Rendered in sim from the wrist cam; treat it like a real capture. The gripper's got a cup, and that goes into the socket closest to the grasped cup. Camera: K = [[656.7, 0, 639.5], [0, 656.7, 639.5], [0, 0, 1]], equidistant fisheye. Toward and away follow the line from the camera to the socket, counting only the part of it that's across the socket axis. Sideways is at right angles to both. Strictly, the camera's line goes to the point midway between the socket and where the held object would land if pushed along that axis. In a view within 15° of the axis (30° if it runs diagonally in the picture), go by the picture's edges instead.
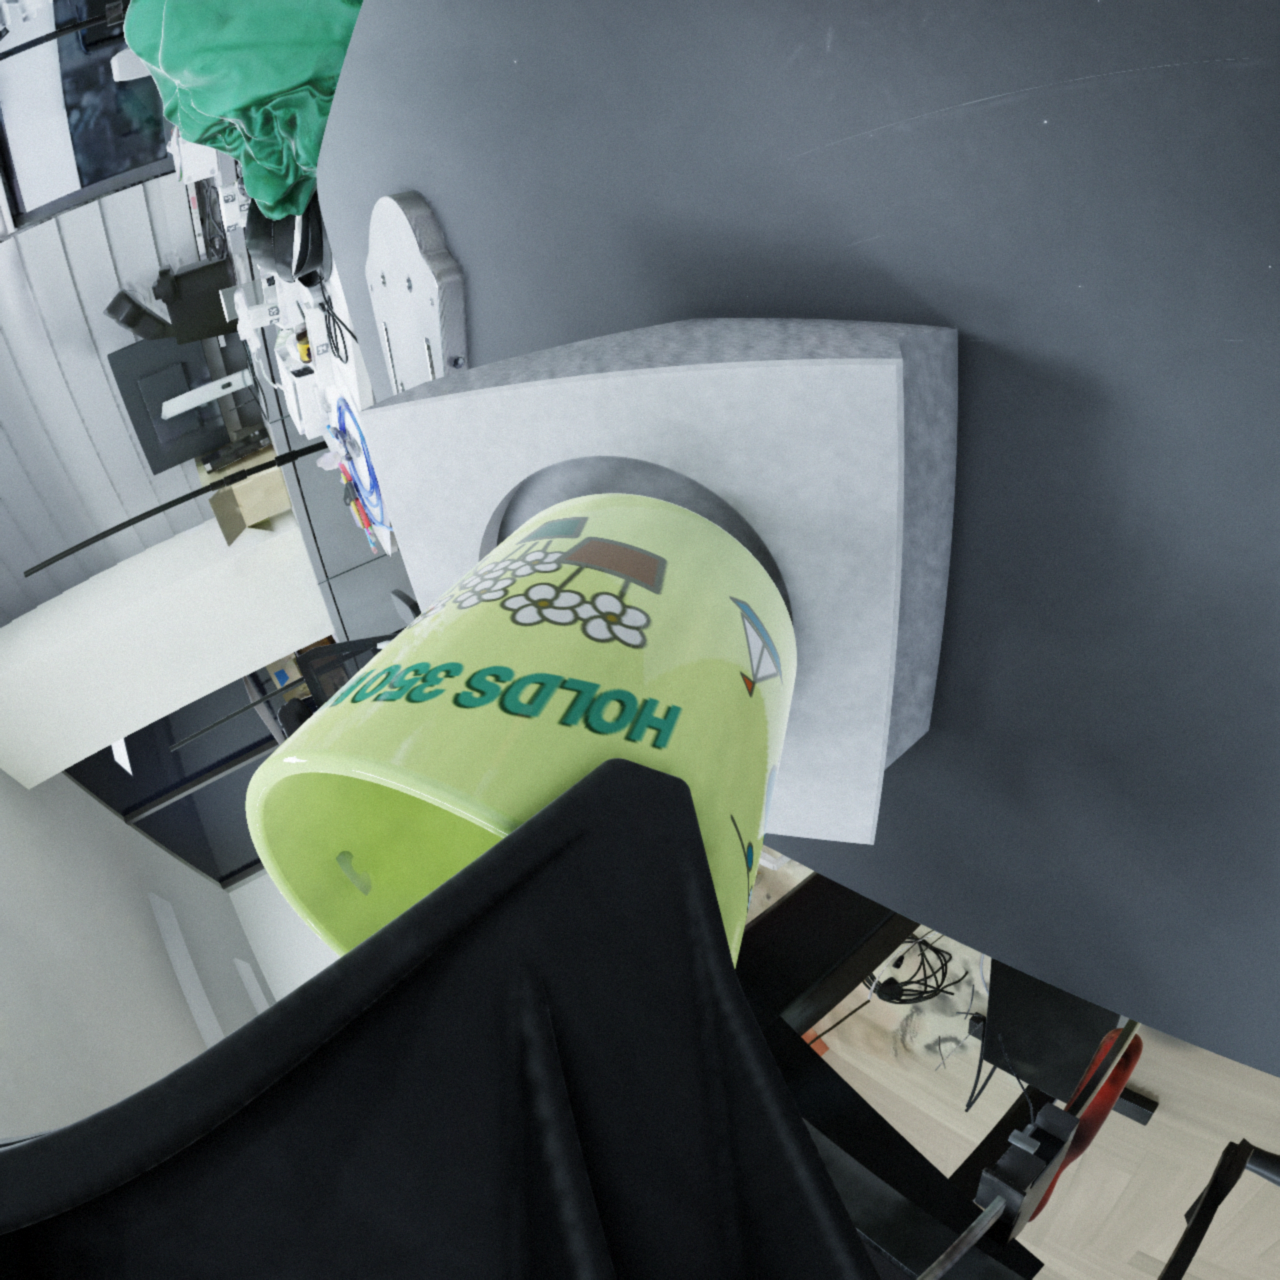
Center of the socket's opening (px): (624, 617)
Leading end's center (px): (634, 644)
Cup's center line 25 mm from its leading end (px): (602, 701)
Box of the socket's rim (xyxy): [478, 456, 792, 743]
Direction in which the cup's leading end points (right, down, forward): [0.29, -0.52, 0.80]
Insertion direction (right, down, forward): [0.33, -0.55, 0.77]
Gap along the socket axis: 6 mm
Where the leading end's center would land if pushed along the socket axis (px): (642, 631)
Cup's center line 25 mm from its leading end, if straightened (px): (598, 704)
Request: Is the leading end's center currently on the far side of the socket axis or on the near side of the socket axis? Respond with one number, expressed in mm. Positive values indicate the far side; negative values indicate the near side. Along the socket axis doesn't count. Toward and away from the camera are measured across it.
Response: 1
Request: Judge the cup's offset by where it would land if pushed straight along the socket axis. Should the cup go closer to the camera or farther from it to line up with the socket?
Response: Closer
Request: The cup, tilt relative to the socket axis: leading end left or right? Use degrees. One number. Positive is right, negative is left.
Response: -1
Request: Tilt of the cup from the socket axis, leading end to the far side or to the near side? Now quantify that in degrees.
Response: 3 degrees to the far side
